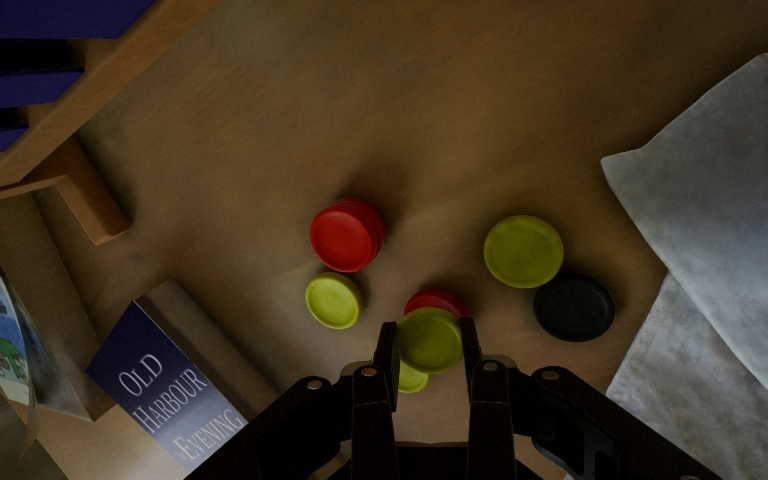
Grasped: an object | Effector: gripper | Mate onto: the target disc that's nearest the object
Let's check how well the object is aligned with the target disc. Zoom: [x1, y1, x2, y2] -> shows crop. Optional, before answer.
[370, 260, 500, 390]
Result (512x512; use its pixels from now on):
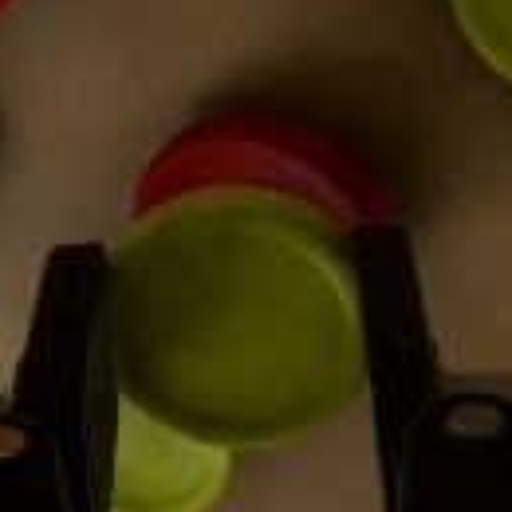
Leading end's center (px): (235, 306)
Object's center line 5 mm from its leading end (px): (236, 329)
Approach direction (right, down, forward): [0.35, -0.38, 0.86]
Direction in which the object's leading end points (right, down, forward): [0.08, -0.32, 0.94]
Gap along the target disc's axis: 12.2 mm
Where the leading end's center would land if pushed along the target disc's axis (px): (262, 248)
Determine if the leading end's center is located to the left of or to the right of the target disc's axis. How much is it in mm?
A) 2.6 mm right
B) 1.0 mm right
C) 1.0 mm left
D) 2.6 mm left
B
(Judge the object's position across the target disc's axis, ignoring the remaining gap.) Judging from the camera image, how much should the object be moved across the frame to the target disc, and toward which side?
1.0 mm toward the left
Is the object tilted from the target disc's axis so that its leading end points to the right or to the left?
Left
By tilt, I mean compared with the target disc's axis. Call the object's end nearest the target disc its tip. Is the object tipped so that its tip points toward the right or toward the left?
Its tip points toward the left.
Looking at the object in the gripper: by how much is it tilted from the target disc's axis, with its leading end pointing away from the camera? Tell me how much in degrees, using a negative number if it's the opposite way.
10
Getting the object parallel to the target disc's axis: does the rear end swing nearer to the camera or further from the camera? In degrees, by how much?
10° further
